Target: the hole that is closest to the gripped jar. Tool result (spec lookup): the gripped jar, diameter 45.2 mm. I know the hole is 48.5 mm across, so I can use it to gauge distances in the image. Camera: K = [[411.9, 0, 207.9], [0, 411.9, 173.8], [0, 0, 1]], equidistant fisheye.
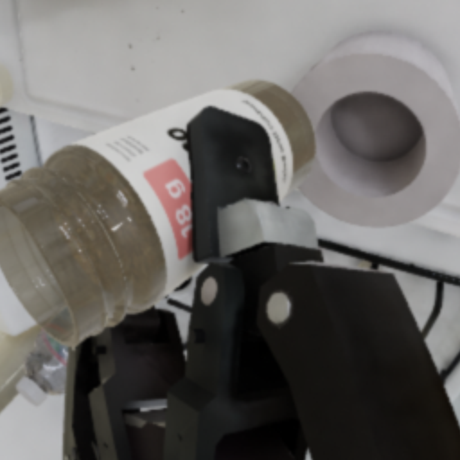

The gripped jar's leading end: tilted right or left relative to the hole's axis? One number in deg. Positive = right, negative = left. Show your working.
Leading end at (264, 136)
50 mm back along its center line: (175, 187)
If it were straight, that would be at (204, 204)
The difference has a component of 34.6 px left
At about 3.42 px/mm, that's 34.6 / 3.42 = 10.1 mm
Its tail end leans asin(10.1 / 50) = 12° that way, so its leading end points right
Answer: 12

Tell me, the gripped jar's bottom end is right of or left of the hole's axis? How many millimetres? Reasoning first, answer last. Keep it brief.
Leading end at (264, 136), hole at (369, 147)
Gap along the axis ≈ 26.5 mm
Pushed straight in, it lands at (284, 113)
Its miss has a component of 91.4 px left
Scale that way ≈ 2.34 px/mm
Offset = 91.4 / 2.34 = 39.1 mm
Answer: 39.1 mm left
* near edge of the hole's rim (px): (398, 99)
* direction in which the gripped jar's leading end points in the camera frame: [0.61, -0.36, 0.70]
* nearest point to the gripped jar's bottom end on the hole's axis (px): (361, 176)
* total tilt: 12°
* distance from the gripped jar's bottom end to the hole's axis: 39.5 mm
